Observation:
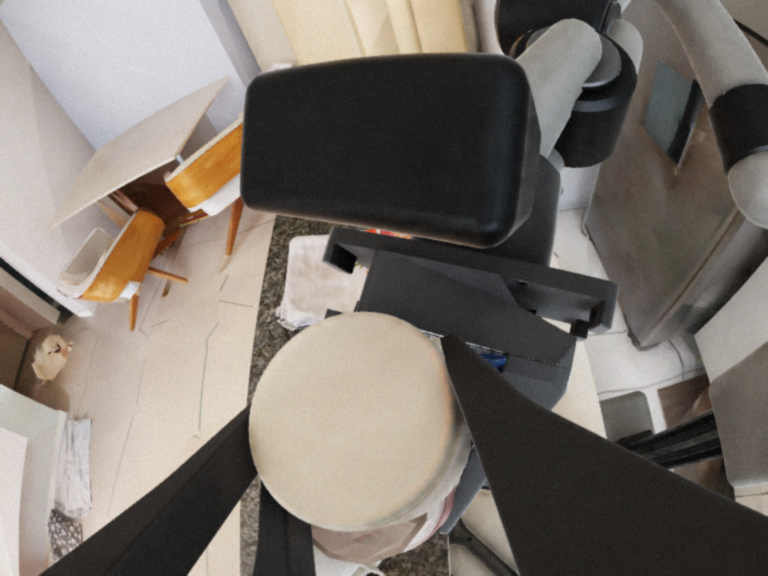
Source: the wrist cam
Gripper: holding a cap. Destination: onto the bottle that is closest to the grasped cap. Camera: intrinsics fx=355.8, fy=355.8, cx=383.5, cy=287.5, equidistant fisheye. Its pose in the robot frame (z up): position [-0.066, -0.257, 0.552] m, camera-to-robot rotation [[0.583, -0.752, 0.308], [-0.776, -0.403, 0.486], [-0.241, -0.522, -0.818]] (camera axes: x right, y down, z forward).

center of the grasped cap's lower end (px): (380, 435)
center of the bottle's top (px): (355, 494)
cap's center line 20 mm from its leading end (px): (344, 416)
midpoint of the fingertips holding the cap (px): (363, 386)
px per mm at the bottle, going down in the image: 4.2
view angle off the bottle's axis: 18.3°
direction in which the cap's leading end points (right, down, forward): [0.31, 0.53, 0.79]
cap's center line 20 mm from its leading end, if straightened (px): (351, 418)
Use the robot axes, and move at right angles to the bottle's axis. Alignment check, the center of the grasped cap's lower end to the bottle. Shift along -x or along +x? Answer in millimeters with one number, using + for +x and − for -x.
-14.9
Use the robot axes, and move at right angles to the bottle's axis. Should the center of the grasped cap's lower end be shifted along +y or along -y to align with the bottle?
-y
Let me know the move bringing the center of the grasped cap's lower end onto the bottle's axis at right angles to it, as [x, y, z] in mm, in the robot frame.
[-14.9, -2.3, 0.0]
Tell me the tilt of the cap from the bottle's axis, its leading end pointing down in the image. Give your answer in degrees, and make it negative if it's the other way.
0.4
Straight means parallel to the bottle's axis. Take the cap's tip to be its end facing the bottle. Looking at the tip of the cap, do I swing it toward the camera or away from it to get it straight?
Away
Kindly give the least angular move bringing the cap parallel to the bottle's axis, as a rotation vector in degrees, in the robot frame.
[4, 1, 0]
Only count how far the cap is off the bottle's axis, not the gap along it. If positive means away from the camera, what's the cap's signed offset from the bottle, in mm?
-3.9 mm
